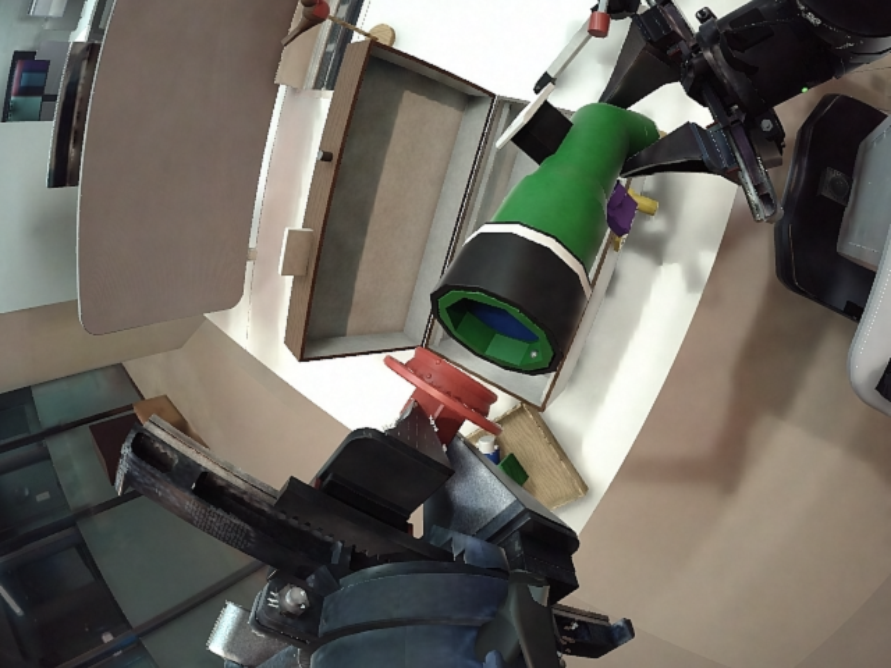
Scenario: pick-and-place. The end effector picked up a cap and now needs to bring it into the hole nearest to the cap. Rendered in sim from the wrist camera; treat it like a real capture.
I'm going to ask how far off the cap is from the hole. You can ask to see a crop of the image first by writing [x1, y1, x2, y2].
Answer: [390, 280, 580, 470]
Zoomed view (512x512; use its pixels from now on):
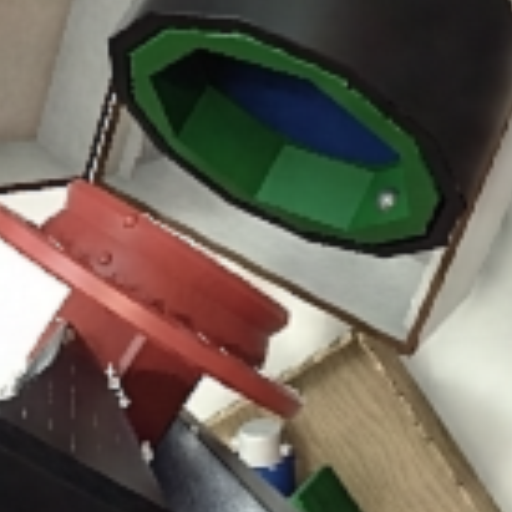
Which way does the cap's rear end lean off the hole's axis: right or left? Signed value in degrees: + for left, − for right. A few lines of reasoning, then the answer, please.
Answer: Leading end at (184, 245)
20 mm back along its center line: (115, 353)
If it were straight, that would be at (121, 354)
The difference has a component of 6.3 px left
At about 6.52 px/mm, that's 6.3 / 6.52 = 1.0 mm
Its rear end leans asin(1.0 / 20) = 3° that way, so its leading end points right
=> 3
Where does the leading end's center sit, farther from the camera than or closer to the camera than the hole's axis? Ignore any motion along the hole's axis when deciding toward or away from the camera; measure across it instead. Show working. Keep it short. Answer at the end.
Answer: Leading end at (184, 245), hole at (277, 146)
Gap along the axis ≈ 18.1 mm
Pushed straight in, it lands at (237, 154)
Its miss has a component of 27.1 px farther from the camera
Scale that way ≈ 2.68 px/mm
Offset = 27.1 / 2.68 = 10.1 mm
=> Farther
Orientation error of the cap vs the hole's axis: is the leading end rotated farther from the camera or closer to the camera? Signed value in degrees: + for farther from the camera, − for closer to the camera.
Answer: -17
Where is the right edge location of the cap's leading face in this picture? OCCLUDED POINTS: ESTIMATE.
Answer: (296, 316)
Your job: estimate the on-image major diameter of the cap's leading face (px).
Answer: 260 px
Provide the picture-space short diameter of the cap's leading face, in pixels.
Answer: 10 px
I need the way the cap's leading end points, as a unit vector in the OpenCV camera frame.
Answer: [0.54, -0.84, 0.09]
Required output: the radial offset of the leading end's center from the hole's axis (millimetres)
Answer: 11.3 mm
